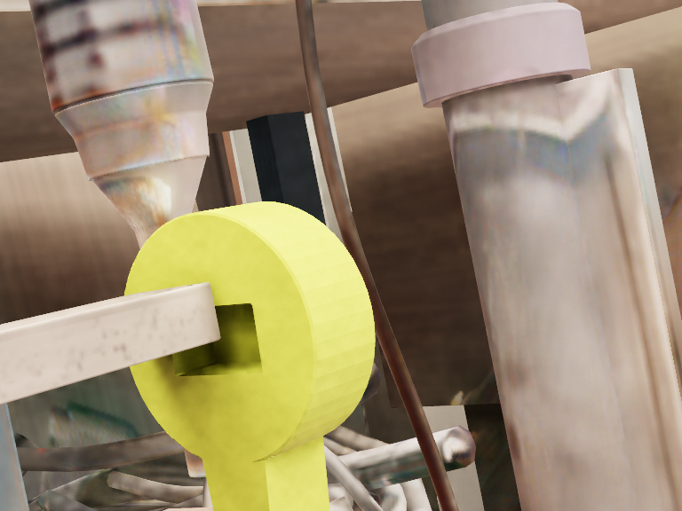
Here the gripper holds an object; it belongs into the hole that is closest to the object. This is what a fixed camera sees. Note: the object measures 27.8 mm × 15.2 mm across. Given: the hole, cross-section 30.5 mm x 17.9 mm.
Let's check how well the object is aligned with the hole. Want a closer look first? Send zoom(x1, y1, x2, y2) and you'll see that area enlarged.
zoom(0, 111, 400, 511)
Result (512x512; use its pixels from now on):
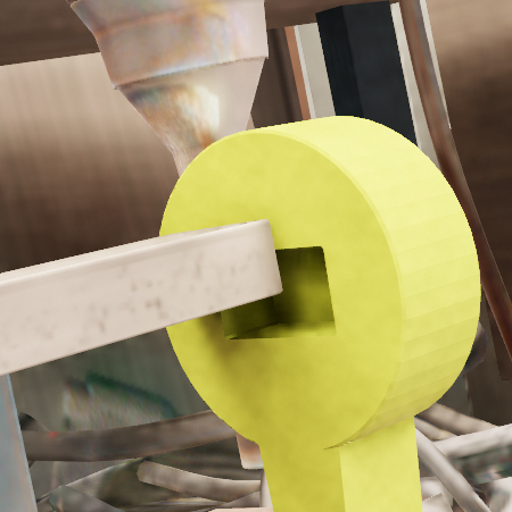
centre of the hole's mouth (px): (272, 294)
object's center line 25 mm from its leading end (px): (137, 285)
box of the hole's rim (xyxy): [211, 245, 337, 339]
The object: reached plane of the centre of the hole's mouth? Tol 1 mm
yes
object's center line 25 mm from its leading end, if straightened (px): (136, 285)
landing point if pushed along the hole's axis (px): (227, 262)
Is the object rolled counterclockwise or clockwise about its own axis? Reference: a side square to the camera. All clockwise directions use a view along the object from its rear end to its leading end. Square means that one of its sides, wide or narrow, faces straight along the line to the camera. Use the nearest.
clockwise
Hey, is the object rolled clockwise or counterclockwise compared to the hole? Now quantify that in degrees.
counterclockwise, 3°
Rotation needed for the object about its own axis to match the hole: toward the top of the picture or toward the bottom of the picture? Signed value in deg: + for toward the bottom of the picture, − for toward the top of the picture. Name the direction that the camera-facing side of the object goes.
3
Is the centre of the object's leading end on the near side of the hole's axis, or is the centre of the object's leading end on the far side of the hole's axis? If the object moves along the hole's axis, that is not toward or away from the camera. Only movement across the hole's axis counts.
far side
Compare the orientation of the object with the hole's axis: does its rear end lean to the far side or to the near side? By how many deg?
near side, 1°
